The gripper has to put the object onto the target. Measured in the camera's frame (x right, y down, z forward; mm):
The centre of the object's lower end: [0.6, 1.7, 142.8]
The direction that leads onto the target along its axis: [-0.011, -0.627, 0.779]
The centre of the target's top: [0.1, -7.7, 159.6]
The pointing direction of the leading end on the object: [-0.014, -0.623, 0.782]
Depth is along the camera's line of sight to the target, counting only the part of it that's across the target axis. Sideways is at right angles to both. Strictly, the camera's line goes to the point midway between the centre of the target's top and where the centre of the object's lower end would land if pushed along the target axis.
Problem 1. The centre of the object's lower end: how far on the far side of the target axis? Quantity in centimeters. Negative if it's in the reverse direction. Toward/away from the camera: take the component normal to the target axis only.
-0.32
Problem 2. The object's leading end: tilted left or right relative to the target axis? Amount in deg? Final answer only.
0°
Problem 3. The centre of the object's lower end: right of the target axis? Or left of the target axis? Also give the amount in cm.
0.03 cm right
